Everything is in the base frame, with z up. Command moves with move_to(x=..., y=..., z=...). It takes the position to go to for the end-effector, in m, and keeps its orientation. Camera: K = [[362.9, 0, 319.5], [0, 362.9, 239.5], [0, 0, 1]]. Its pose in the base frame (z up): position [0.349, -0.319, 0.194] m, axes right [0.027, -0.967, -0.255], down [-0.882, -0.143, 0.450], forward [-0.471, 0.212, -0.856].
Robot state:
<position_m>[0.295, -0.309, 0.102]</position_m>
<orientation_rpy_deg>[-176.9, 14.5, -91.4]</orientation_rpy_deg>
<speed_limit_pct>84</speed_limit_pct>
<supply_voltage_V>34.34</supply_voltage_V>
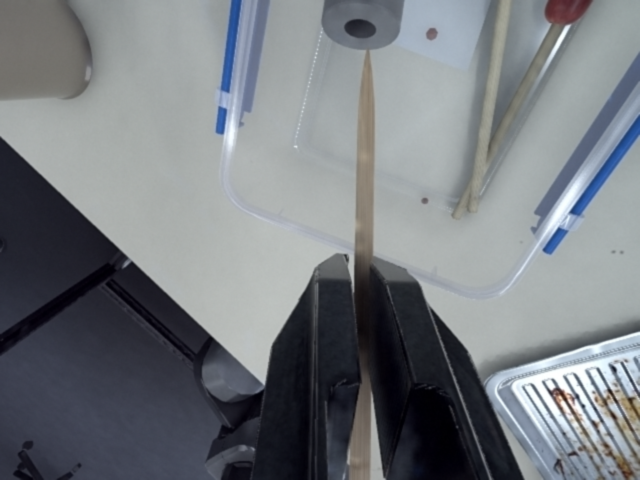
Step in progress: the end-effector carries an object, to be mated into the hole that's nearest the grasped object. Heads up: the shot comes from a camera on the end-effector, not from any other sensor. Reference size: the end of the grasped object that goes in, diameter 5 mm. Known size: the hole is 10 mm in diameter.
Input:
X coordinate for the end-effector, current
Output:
0.295
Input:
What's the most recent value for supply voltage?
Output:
34.34 V
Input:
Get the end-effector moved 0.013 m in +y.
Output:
move_to(x=0.295, y=-0.296, z=0.102)
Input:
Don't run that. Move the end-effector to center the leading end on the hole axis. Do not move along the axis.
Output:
move_to(x=0.294, y=-0.305, z=0.099)
